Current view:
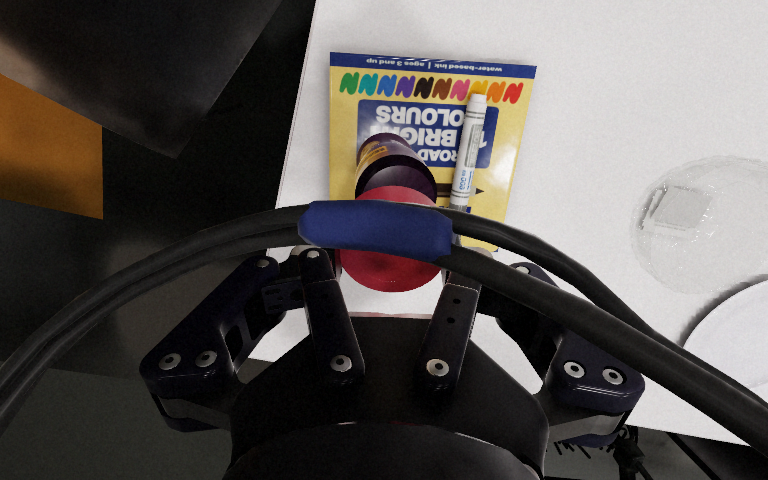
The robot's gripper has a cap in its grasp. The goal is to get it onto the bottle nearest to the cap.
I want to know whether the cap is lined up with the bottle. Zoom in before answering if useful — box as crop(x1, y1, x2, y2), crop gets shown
crop(270, 130, 460, 320)
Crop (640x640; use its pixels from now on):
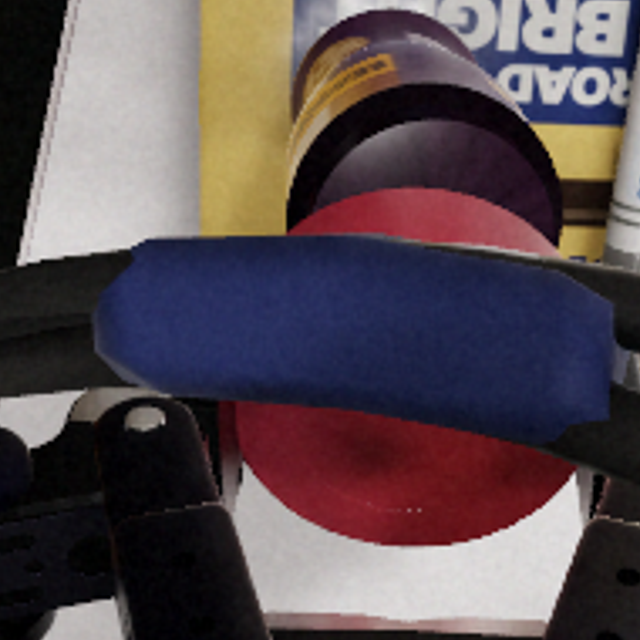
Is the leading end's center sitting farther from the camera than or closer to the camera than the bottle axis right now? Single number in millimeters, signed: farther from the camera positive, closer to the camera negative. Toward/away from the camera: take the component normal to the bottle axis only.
0.8
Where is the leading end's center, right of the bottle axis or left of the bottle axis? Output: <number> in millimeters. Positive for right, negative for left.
-6.6
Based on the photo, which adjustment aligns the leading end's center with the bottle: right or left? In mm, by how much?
Right, 6.6 mm
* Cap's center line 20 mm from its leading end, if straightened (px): [426, 391]
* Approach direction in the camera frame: [-0.07, -0.40, 0.91]
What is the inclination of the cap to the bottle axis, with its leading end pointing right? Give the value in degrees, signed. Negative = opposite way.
9
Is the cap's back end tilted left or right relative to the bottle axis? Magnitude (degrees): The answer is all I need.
Left, 9 degrees
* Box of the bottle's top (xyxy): [309, 120, 554, 355]
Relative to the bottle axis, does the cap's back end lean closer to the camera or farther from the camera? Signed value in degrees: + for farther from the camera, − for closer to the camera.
13
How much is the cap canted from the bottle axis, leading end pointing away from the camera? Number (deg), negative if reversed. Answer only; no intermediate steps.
-13
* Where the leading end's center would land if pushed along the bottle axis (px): [395, 256]
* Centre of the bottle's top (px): [431, 242]
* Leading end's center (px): [413, 334]
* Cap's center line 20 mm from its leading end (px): [411, 423]
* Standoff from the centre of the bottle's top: 34.9 mm
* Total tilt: 15 degrees
